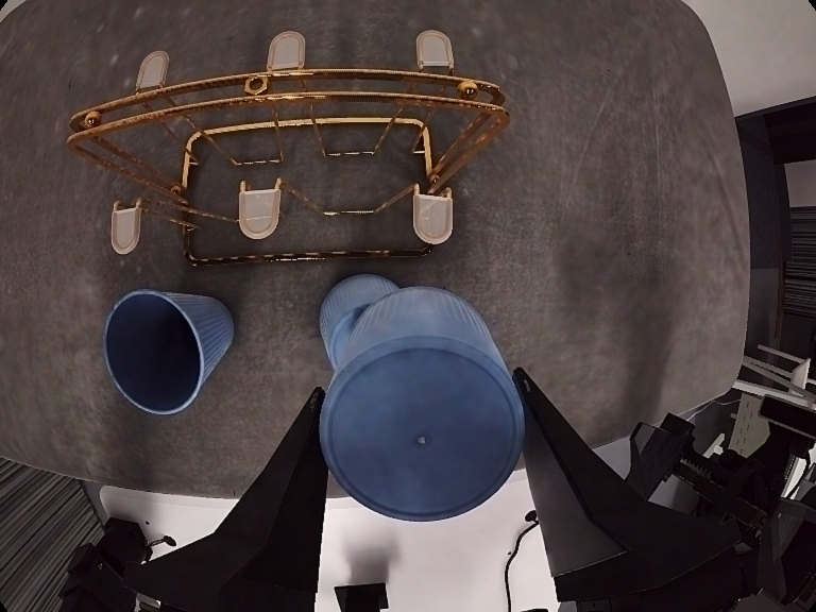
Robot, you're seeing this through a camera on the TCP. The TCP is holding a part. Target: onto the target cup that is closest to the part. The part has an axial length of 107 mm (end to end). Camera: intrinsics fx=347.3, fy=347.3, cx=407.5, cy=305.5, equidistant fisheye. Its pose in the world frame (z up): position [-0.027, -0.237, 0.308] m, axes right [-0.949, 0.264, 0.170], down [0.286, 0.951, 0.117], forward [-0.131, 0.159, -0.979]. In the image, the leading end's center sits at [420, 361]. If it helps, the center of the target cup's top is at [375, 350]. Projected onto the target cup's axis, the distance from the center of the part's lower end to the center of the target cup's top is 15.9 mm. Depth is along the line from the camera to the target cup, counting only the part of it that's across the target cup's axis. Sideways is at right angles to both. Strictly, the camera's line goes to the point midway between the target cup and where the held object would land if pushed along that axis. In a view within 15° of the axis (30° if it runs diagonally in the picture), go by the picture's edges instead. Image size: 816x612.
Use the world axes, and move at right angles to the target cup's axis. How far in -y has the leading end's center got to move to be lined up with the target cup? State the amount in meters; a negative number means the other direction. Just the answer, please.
0.0099
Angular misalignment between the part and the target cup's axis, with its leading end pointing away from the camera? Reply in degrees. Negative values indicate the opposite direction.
9
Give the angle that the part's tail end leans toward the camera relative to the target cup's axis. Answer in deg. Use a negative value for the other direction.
9
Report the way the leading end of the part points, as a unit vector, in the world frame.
[-0.17, 0.12, -0.98]
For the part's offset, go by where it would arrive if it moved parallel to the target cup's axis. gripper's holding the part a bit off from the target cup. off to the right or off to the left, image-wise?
to the right
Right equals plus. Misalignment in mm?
19.3 mm
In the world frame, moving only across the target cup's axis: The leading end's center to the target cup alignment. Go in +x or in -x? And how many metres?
0.0218 m +x
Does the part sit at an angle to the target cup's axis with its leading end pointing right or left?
Right
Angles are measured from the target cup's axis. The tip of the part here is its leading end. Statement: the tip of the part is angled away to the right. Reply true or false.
true
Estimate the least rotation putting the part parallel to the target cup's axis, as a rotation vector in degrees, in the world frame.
[-7, -10, 0]
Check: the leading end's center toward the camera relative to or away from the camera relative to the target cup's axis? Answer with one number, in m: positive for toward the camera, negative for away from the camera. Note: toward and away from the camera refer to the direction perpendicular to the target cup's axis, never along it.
-0.0141
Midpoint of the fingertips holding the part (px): [419, 390]
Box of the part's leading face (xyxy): [346, 286, 493, 430]
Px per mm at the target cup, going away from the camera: 1.6
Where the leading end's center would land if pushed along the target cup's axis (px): [414, 354]
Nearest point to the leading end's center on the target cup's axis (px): [378, 357]
